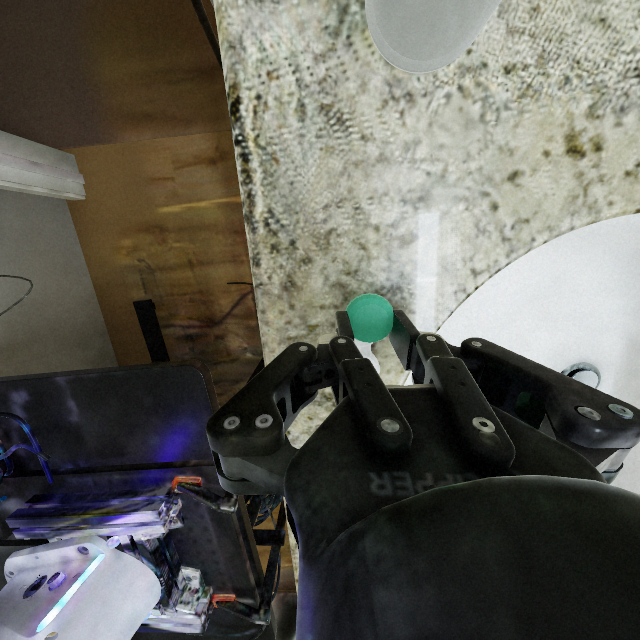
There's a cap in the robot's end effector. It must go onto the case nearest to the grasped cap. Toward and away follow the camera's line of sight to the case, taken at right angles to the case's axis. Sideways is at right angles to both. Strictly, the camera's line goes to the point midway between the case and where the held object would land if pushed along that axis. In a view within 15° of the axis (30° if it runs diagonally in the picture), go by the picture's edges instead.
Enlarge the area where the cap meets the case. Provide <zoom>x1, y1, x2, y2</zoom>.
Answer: <zoom>300, 240, 420, 360</zoom>
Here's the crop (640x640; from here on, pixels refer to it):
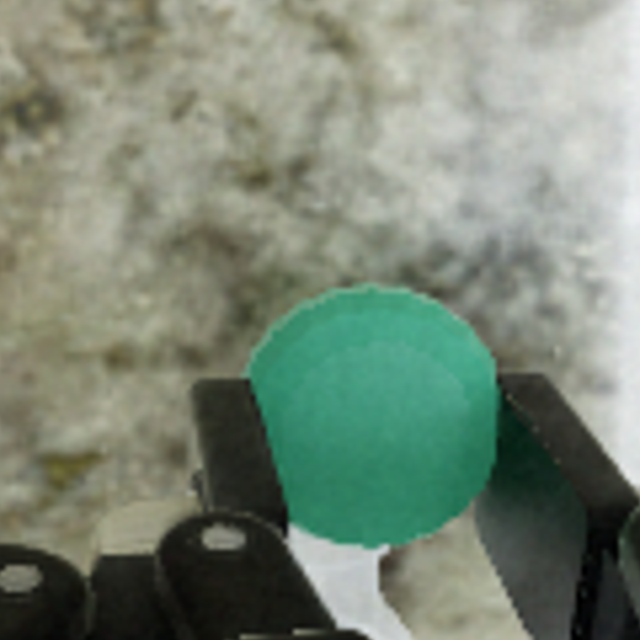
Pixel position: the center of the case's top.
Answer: [322, 478]
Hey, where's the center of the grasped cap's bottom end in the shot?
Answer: [364, 411]
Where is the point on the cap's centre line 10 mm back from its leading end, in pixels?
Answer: [376, 433]
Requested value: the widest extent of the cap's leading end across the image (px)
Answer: 265
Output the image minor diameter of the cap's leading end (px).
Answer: 250
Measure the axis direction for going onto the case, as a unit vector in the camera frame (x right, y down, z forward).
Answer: [0.06, -0.28, 0.96]
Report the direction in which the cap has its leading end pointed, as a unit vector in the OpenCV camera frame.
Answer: [0.05, -0.27, 0.96]
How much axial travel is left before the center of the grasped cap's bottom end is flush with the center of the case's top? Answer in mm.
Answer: 8.3 mm
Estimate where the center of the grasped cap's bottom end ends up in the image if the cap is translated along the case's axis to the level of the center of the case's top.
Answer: [357, 394]
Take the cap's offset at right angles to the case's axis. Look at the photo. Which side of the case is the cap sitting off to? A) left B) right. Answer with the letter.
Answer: B
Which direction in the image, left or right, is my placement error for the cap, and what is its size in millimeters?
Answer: Right, 7.7 mm
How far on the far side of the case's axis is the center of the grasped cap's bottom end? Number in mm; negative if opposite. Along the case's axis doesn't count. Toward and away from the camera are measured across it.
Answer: -9.3
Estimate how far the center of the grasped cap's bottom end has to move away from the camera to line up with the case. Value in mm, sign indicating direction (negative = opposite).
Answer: 9.3
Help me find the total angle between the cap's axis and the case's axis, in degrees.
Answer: 1
